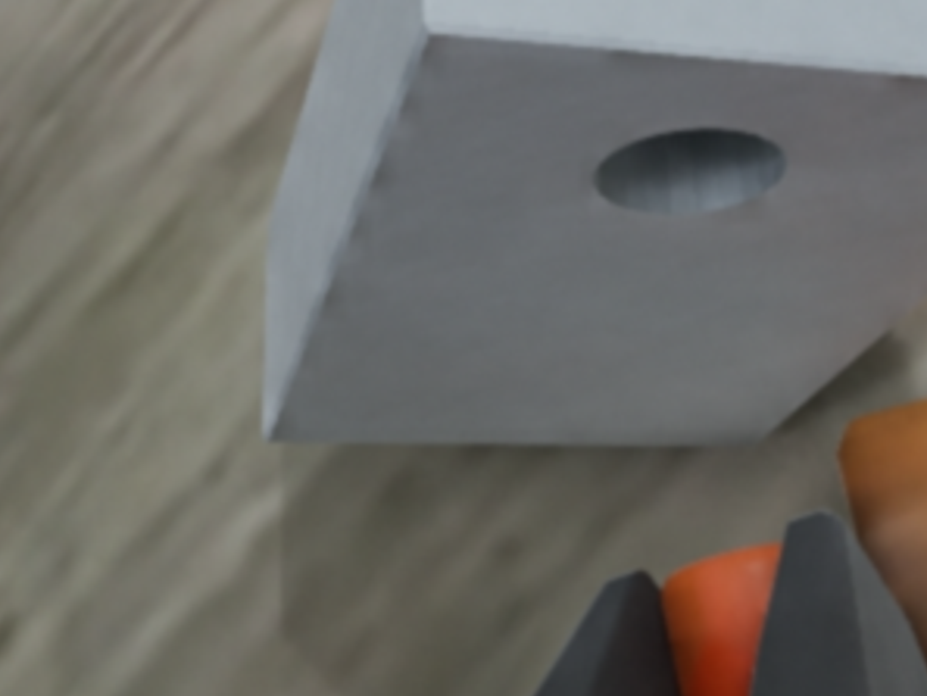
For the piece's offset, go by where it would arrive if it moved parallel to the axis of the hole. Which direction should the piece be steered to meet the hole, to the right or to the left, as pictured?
It should be steered to the left.

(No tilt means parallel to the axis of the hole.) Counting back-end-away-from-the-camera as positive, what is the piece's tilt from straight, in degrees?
3 degrees

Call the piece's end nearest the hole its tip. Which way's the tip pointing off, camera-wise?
Toward the camera.

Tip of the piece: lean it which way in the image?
Right

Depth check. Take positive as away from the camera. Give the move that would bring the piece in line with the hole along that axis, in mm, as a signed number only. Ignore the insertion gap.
-7.9

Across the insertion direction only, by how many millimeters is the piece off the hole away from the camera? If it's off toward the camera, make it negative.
+7.9 mm

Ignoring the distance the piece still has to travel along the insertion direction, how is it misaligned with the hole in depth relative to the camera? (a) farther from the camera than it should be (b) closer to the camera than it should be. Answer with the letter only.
a
